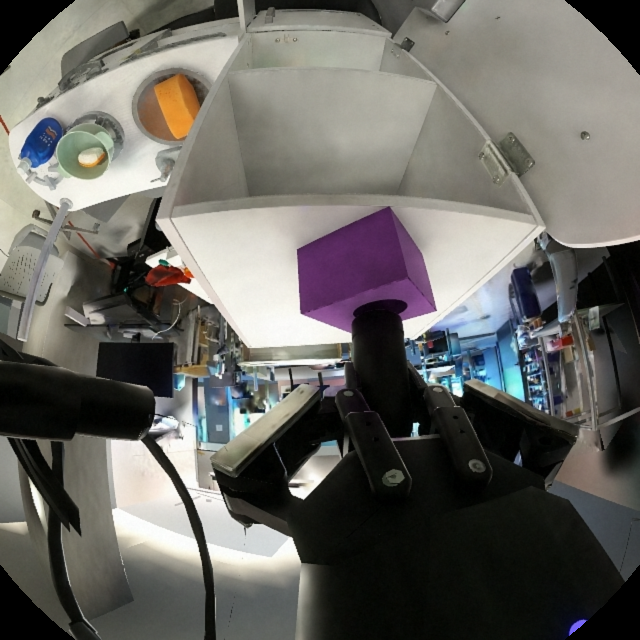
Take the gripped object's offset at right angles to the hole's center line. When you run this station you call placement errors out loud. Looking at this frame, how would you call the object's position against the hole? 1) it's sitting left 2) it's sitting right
1

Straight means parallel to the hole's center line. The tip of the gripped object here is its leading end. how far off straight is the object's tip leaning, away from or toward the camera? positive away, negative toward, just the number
+13°

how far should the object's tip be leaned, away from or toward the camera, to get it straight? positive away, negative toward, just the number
-13°

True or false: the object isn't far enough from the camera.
False

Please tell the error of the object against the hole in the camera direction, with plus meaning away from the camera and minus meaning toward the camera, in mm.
+10.2 mm

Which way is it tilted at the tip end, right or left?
right

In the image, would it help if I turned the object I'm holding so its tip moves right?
No
